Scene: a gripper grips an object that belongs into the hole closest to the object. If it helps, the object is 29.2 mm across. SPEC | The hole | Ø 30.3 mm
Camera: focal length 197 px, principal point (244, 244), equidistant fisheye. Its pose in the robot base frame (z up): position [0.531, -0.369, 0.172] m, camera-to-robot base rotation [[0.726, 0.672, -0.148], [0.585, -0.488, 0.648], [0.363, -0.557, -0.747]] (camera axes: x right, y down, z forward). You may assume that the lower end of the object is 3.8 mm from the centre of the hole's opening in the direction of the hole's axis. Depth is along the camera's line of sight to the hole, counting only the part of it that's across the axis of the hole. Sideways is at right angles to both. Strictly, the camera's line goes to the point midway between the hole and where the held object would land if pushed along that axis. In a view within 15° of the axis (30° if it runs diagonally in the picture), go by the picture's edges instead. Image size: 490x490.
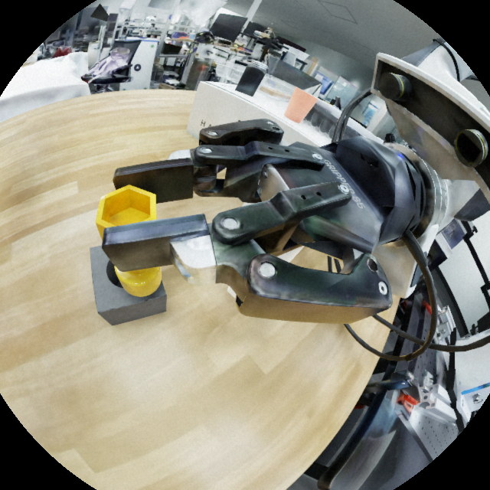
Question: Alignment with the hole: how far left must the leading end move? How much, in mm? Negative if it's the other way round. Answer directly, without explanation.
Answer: +9
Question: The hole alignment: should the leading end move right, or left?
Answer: left
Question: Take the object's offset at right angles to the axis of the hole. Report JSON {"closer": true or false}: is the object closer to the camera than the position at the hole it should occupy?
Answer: {"closer": true}
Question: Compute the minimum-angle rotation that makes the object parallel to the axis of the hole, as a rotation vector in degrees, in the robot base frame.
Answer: [-1, 1, 0]
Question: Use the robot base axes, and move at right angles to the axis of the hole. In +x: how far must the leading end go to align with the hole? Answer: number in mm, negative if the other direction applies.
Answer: -14
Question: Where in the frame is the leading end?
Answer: (140, 277)
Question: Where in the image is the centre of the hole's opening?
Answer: (126, 268)
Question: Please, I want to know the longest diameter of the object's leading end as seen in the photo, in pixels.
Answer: 41 px
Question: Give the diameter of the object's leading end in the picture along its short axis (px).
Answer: 39 px
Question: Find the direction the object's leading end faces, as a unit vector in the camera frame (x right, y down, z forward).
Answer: [-0.34, 0.55, 0.76]
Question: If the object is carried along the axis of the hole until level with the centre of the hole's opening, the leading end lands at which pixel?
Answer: (141, 279)
